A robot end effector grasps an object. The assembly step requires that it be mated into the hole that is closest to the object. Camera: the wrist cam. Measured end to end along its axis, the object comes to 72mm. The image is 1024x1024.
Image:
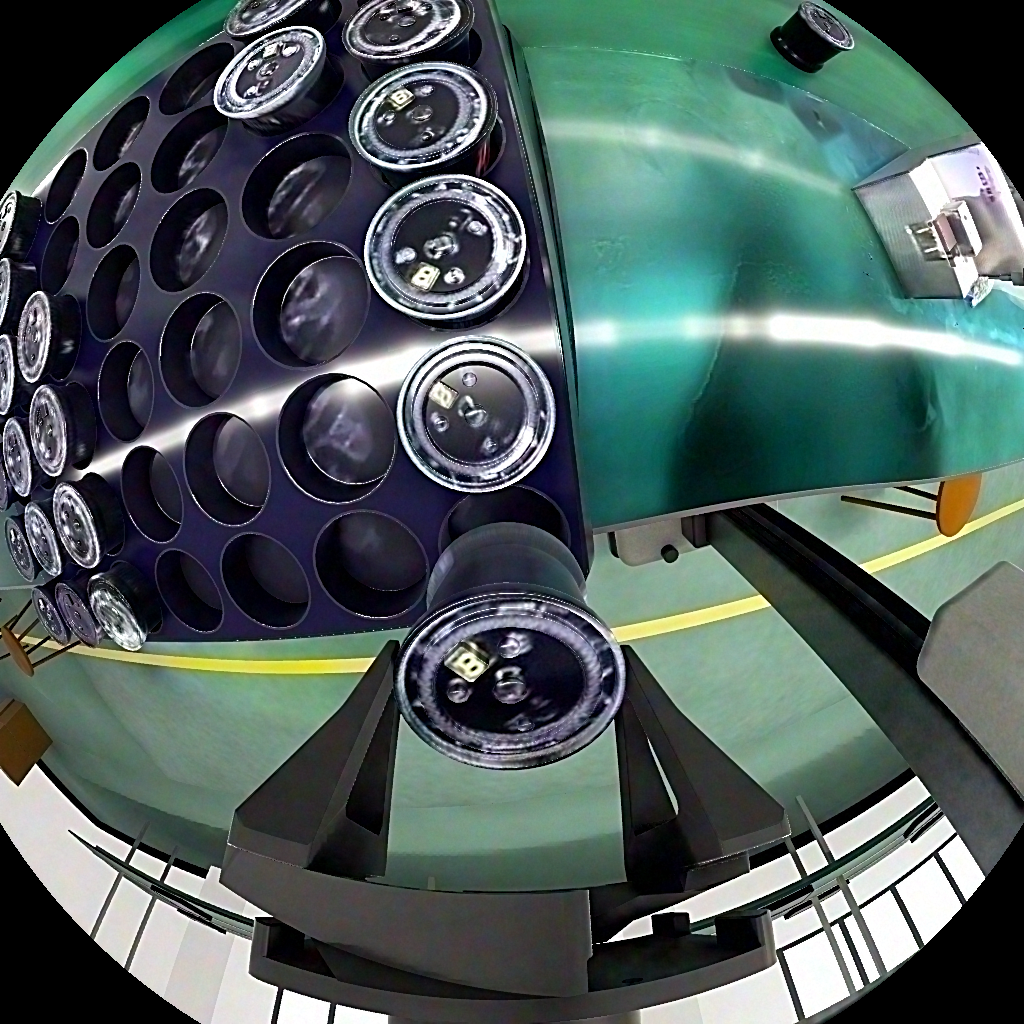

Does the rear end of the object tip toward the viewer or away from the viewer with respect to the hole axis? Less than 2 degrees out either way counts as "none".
toward
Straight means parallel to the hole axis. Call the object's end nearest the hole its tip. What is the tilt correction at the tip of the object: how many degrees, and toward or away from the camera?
6° toward the camera
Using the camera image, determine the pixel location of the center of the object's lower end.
[506, 595]
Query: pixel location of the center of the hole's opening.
[504, 545]
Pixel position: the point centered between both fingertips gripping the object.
[509, 654]
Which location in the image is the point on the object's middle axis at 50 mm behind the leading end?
[508, 656]
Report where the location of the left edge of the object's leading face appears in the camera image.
[430, 596]
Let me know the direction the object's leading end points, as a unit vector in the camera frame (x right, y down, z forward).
[-0.03, -0.24, 0.97]
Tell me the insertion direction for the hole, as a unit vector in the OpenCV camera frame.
[-0.03, -0.35, 0.94]
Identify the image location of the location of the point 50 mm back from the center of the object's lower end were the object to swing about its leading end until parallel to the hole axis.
[509, 668]
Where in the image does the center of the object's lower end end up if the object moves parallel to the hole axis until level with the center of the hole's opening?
[505, 545]
